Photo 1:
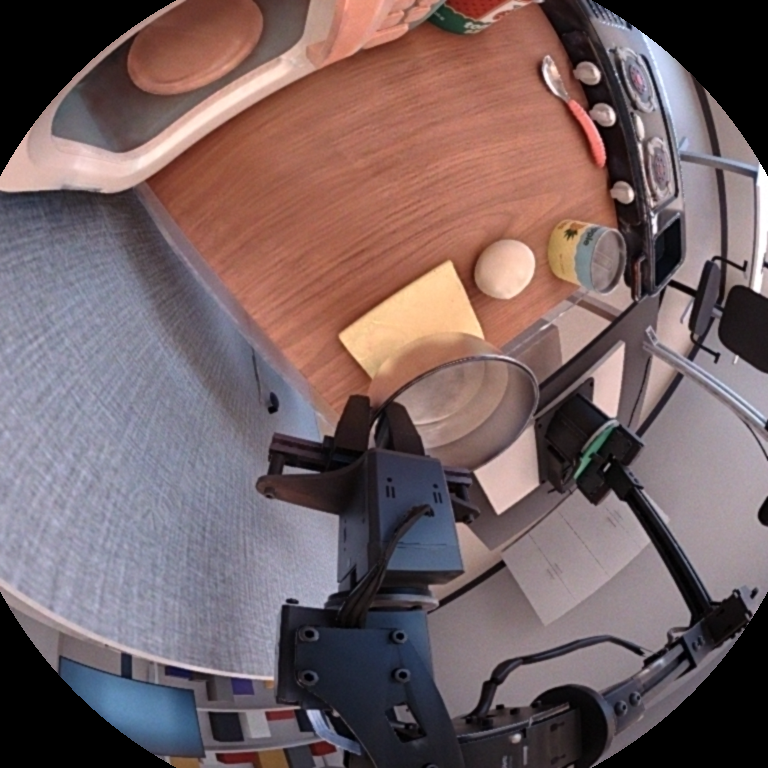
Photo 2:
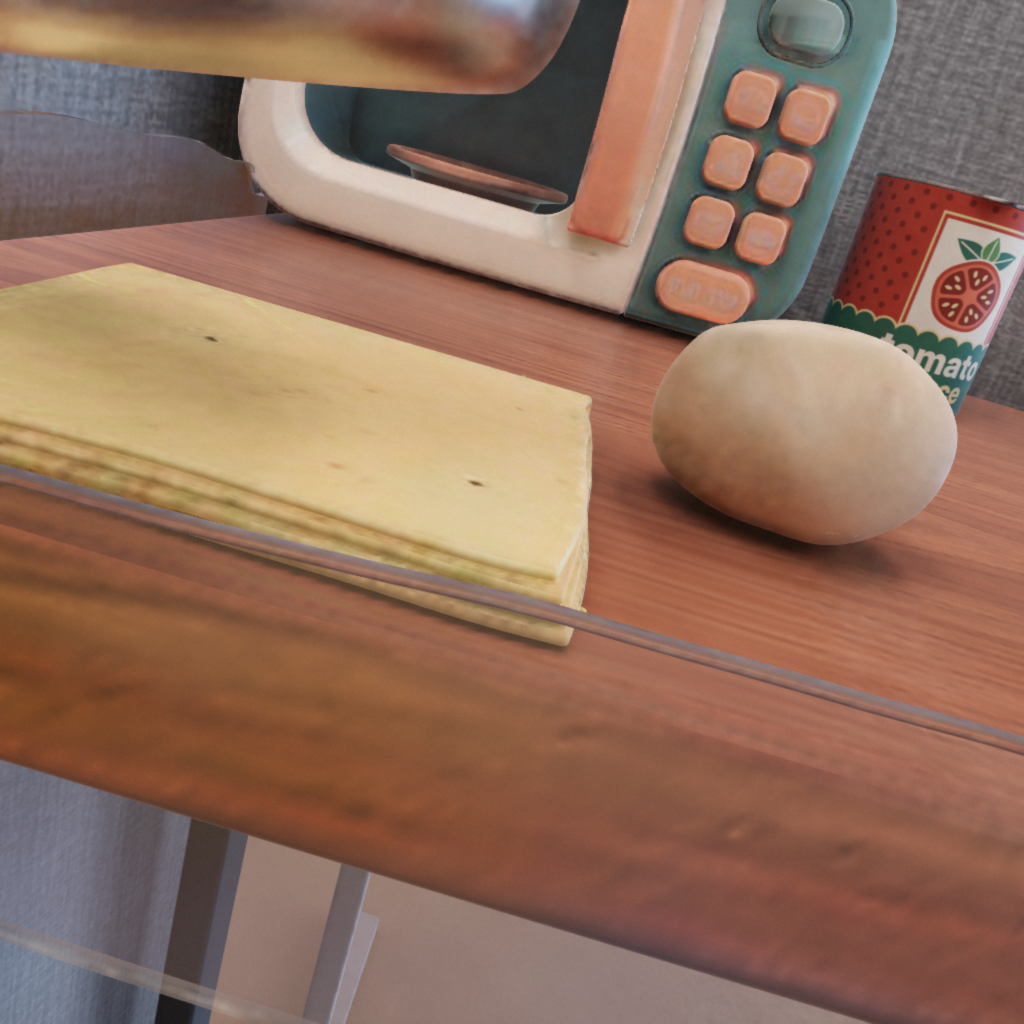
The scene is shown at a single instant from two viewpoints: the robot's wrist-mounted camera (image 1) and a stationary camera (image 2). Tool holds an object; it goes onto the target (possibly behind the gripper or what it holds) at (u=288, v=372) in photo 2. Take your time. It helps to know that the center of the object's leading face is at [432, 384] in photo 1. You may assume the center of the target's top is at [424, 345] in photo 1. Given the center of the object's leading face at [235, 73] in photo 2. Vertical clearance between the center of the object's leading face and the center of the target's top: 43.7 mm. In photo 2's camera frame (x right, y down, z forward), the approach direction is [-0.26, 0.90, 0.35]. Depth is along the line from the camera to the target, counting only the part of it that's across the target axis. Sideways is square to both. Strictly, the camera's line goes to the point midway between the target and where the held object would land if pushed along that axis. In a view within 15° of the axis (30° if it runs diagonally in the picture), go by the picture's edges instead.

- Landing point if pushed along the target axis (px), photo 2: [194, 347]
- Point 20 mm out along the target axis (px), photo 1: [435, 355]
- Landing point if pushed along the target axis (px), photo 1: [409, 357]
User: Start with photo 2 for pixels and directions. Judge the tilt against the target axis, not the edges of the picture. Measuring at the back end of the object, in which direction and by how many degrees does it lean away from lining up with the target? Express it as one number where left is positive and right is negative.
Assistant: +10°
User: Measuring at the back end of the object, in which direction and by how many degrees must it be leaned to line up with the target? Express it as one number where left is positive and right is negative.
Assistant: -10°
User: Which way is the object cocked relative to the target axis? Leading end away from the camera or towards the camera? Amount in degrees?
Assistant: Away, 1°
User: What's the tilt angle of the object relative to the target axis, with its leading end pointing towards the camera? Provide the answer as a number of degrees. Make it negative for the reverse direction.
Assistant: -1
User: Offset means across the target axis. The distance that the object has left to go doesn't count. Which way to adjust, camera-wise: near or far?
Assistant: Near.
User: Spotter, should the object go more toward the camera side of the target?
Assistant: Yes
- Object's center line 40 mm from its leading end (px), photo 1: [452, 424]
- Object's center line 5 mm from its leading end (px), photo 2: [234, 37]
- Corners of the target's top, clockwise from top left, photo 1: [337, 338], [452, 260], [490, 352], [399, 417]
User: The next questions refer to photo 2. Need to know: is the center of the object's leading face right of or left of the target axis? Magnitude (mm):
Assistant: Left, 15.7 mm
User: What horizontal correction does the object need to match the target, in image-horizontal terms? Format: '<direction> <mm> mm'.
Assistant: right 15.7 mm
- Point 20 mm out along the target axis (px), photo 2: [310, 255]
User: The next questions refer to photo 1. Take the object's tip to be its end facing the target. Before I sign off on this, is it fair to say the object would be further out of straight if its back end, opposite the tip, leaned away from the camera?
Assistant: Yes
